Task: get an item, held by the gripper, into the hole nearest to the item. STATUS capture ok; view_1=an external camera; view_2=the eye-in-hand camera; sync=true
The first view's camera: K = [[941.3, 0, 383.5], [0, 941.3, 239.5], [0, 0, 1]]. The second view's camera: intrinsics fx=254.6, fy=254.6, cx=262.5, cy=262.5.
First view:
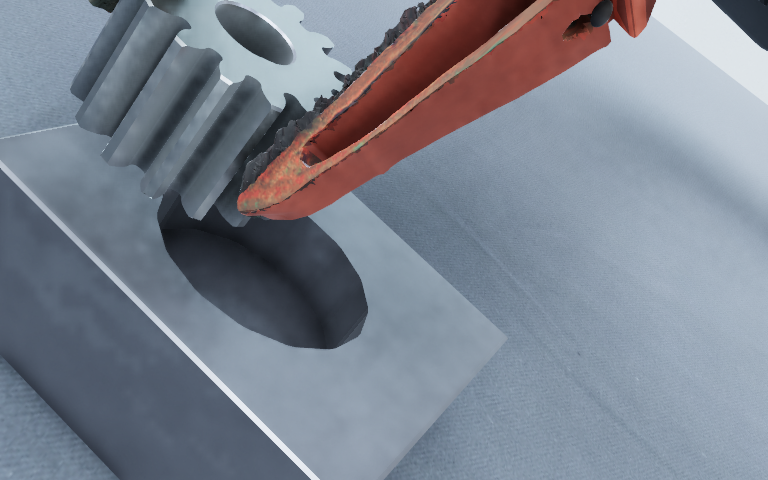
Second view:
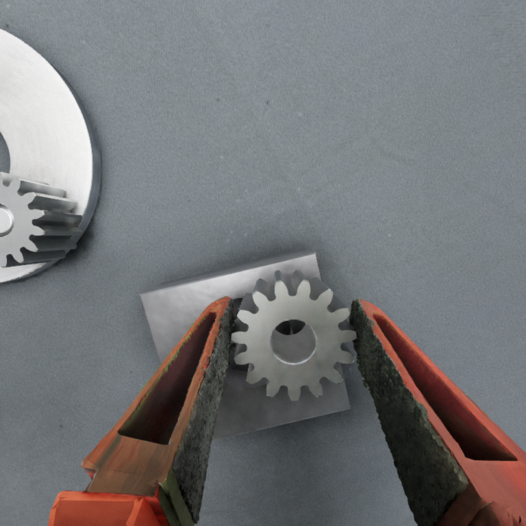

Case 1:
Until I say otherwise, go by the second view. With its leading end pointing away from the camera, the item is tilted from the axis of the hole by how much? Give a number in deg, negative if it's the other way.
0
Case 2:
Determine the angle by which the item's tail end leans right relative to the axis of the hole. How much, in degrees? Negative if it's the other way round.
-3
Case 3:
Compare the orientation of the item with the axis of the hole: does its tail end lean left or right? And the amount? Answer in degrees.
left, 3 degrees
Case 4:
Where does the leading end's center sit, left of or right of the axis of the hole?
right
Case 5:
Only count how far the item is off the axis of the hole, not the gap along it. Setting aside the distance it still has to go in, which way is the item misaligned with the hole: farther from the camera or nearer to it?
Nearer
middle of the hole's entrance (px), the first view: (268, 257)
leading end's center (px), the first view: (182, 139)
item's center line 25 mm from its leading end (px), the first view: (255, 33)
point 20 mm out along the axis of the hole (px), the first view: (322, 182)
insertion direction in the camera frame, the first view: [-0.56, 0.70, 0.45]
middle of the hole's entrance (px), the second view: (247, 343)
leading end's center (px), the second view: (288, 317)
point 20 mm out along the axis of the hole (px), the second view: (245, 363)
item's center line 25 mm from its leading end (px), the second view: (293, 341)
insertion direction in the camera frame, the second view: [-0.02, -0.11, 0.99]
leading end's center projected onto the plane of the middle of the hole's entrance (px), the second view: (285, 308)
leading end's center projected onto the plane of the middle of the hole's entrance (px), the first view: (149, 194)
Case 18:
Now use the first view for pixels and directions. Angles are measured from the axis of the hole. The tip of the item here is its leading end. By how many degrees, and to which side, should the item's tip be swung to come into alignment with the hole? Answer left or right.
2 degrees, right
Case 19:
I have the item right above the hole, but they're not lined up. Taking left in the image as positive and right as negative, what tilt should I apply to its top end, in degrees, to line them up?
2°
